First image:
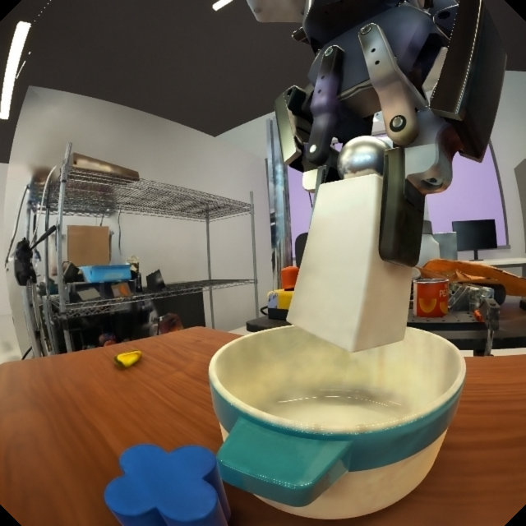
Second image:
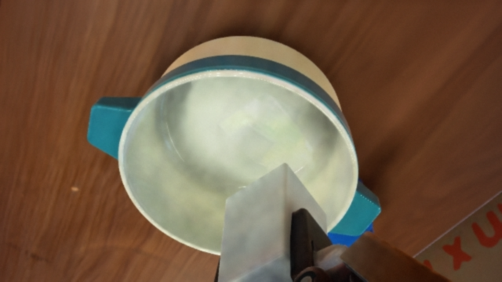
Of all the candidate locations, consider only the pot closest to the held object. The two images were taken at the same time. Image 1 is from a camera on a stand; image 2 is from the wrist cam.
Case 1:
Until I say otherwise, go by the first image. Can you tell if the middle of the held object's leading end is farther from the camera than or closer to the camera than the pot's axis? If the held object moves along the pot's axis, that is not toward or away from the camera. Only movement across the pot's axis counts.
Closer
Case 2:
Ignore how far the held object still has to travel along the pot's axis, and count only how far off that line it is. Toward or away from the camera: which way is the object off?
Toward the camera
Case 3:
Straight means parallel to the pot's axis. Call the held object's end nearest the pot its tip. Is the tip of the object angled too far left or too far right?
Too far left
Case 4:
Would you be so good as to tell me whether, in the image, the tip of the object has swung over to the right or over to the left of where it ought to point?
It has swung 11° over to the left.
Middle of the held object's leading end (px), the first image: (346, 332)
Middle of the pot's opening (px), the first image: (337, 351)
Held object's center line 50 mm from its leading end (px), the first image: (365, 206)
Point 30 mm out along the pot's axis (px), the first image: (337, 291)
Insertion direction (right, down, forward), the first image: [0.04, 1.00, -0.01]
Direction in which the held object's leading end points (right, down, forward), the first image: [-0.15, 0.99, 0.03]
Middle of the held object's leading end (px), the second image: (276, 206)
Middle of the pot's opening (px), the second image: (235, 182)
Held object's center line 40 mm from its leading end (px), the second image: (275, 264)
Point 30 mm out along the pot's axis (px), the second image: (227, 225)
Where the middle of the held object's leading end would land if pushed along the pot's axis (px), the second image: (277, 185)
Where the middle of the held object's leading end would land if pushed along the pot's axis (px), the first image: (344, 369)
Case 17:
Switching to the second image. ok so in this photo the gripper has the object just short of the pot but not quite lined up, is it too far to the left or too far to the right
too far to the right
